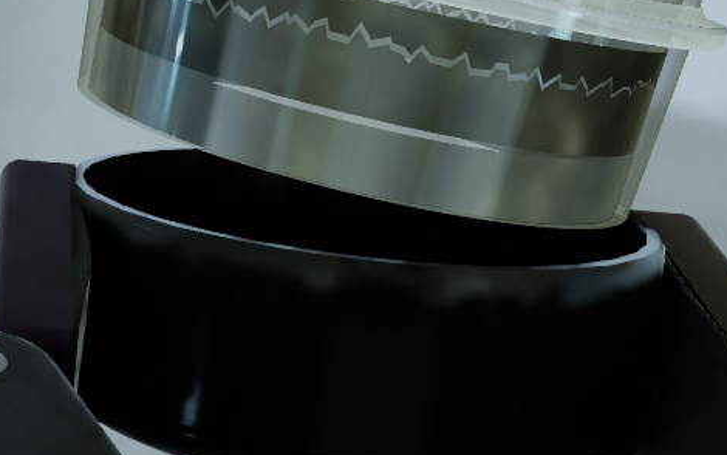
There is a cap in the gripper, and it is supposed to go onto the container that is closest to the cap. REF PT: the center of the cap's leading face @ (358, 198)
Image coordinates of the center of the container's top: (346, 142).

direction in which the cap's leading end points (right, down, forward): [0.08, -0.99, -0.14]
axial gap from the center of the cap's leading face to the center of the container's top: 6.2 mm

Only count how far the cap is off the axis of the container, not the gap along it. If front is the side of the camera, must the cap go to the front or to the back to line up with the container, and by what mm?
To the front, 8.9 mm.
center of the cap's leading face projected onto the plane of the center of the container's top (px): (374, 134)
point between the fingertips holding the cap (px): (333, 266)

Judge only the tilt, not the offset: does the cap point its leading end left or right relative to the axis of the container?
left

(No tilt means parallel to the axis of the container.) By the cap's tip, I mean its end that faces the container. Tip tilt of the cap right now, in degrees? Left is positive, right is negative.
+7°
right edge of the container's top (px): (629, 211)
